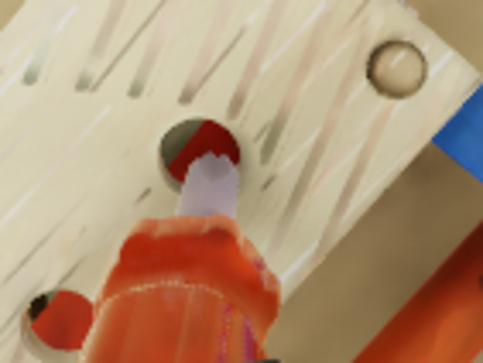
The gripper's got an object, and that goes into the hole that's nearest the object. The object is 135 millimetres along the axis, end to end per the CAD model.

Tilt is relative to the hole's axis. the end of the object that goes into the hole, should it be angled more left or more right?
left

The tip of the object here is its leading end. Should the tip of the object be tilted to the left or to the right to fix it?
The tip should be tilted to the left.

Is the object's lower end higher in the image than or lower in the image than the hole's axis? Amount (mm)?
lower, 0.5 mm

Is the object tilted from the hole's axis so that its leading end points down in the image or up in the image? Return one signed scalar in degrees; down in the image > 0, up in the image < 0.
-8

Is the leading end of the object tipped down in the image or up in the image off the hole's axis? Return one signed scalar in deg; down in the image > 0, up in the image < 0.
-8
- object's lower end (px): (215, 163)
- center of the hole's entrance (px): (198, 158)
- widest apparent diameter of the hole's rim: 83 px
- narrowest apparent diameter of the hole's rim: 80 px
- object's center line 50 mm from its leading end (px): (193, 275)
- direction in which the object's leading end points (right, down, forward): [0.04, -0.32, 0.94]
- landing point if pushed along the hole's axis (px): (216, 161)
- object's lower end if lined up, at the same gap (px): (198, 161)
